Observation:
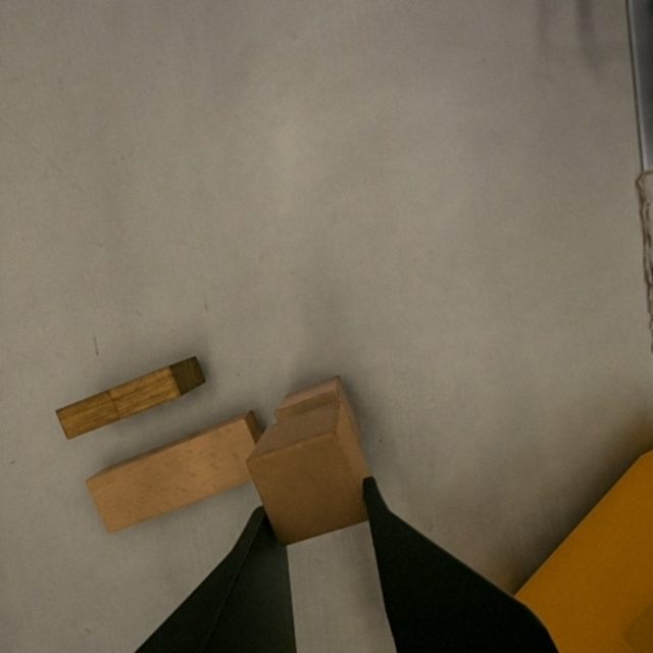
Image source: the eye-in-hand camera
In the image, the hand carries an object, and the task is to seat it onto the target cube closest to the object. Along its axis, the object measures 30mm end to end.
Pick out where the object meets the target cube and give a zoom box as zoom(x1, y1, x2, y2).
zoom(240, 330, 460, 550)
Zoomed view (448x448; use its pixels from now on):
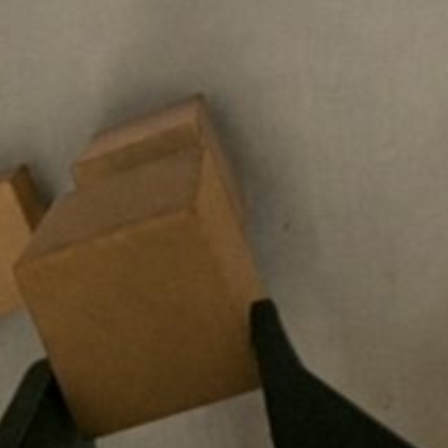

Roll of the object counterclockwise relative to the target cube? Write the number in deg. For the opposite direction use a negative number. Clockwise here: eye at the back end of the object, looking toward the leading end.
-1

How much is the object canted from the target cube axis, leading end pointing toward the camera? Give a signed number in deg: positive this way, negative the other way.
2

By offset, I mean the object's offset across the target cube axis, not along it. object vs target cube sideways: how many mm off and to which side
2.6 mm, right

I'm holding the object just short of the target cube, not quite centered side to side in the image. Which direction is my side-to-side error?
Rightward.

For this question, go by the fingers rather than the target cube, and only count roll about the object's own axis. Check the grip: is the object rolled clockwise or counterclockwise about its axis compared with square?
Counterclockwise
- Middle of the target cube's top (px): (156, 207)
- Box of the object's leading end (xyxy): [56, 142, 264, 338]
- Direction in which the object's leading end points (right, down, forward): [0.09, -0.11, 0.99]
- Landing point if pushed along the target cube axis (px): (171, 200)
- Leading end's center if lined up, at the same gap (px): (143, 250)
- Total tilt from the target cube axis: 2°
